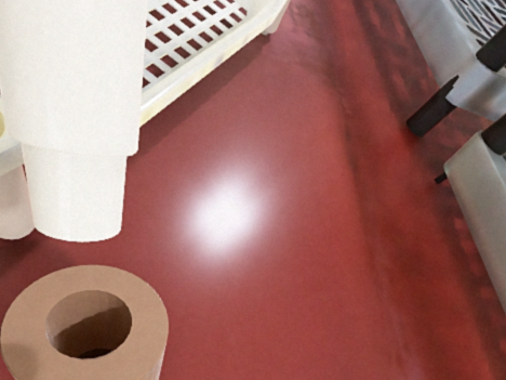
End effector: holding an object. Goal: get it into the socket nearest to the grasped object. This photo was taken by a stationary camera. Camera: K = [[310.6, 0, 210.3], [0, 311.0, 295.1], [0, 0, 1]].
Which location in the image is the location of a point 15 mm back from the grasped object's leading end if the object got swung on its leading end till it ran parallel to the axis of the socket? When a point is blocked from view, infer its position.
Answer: (68, 144)
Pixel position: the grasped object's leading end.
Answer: (79, 224)
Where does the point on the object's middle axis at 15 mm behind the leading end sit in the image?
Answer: (76, 134)
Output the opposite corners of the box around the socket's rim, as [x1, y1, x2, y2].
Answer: [44, 290, 132, 359]
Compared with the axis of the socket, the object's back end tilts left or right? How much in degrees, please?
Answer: 6° right
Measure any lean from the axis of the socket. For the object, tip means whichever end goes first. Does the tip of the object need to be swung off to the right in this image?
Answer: Yes.
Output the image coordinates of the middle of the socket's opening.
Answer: (90, 321)
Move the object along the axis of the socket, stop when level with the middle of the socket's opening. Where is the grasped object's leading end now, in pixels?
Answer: (92, 313)
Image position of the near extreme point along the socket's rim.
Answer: (95, 358)
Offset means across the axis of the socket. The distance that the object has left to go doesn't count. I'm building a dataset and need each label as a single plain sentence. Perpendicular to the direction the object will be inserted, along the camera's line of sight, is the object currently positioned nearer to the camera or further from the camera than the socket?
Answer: It is positioned further from the camera.
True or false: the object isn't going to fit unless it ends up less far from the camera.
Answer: True
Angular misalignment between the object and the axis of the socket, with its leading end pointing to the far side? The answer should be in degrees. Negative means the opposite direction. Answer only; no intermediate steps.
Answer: -17
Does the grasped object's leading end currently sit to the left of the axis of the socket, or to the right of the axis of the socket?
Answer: Right
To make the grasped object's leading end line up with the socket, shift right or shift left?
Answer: Left
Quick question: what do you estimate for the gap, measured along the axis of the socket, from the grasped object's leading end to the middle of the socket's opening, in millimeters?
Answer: 29.2
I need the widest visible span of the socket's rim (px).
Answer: 88
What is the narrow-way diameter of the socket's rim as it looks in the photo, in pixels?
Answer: 68
